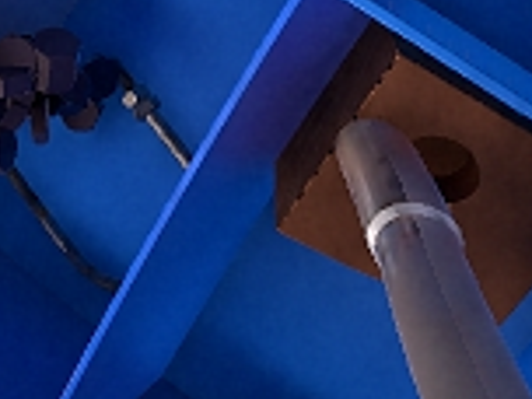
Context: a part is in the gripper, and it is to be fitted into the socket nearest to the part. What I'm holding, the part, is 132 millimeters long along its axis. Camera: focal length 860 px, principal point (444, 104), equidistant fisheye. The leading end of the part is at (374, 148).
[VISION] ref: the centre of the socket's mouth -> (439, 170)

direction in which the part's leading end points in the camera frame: [-0.24, -0.37, 0.90]
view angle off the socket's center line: 30°
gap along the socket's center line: 7.1 mm
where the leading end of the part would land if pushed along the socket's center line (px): (371, 136)
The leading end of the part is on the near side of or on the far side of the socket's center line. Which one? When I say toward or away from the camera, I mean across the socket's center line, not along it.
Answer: near side
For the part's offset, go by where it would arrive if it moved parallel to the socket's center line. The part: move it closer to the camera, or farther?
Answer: Farther
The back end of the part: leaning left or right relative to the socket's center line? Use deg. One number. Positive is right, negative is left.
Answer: 4
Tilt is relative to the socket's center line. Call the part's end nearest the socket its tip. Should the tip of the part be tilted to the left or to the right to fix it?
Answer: The tip should be tilted to the right.
